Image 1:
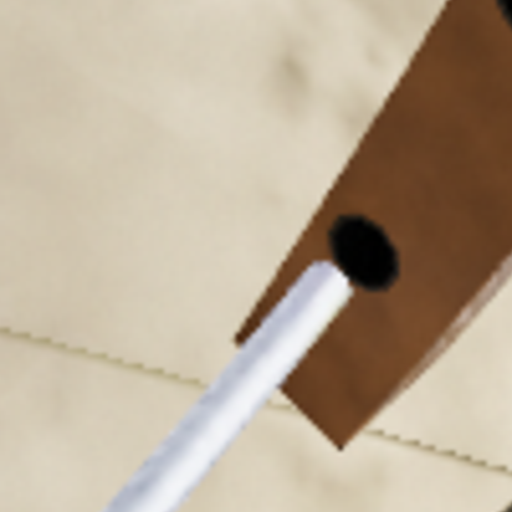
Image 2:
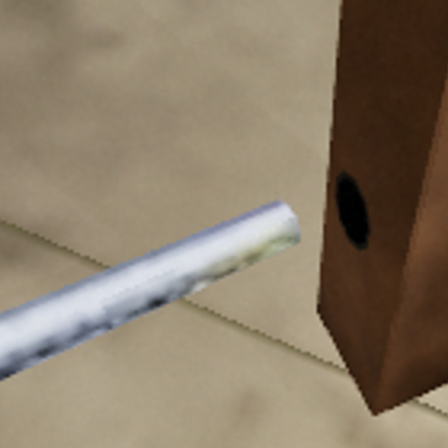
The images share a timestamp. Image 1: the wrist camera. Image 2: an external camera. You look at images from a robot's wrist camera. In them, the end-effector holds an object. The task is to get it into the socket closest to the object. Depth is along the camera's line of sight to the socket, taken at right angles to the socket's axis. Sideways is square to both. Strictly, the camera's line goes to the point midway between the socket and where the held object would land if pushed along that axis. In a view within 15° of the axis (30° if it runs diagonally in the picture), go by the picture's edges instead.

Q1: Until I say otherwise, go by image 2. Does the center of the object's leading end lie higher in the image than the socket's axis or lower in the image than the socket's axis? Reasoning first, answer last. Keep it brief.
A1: Leading end at (290, 221), socket at (351, 211)
Gap along the axis ≈ 8.8 mm
Pushed straight in, it lands at (354, 205)
Its miss has a component of 5.5 px up in the image
Scale that way ≈ 7.46 px/mm
Offset = 5.5 / 7.46 = 0.7 mm
Final answer: Higher
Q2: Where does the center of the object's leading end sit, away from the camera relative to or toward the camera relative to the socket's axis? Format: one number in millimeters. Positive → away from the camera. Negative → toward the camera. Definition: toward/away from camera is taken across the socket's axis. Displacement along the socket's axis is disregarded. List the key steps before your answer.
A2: Image 2: leading end at (290, 221), socket at (351, 211)
Image 1: leading end at (330, 280), socket at (363, 253)
Let g be the gap along the axis, d the offset away from image 2's camera, and s the offset downward in image 2
s ≈ -0.7 mm
In image 2 it looks 7.7 mm out along the axis: 0.93 g + 0.36 d = 7.7
In image 1 it looks 0.1 mm across the axis (down is positive): -0.54 d + 0.84 s = 0.1
Solving: g = 8.8 mm, d = -1.3 mm
Final answer: -1.3
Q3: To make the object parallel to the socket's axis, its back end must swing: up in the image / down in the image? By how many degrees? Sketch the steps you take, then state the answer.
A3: Leading end at (290, 221)
20 mm back along its center line: (125, 293)
If it were straight, that would be at (113, 264)
The difference has a component of 30.5 px down in the image
At about 9.2 px/mm, that's 30.5 / 9.2 = 3.3 mm
Its back end leans asin(3.3 / 20) = 9° that way, so its leading end points up in the image
Final answer: 9° up
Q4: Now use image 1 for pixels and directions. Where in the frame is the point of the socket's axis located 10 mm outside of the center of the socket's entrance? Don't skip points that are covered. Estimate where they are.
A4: (317, 289)
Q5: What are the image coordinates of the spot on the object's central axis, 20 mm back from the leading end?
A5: (243, 388)
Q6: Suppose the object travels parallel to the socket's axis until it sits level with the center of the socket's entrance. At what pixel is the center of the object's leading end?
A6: (370, 248)
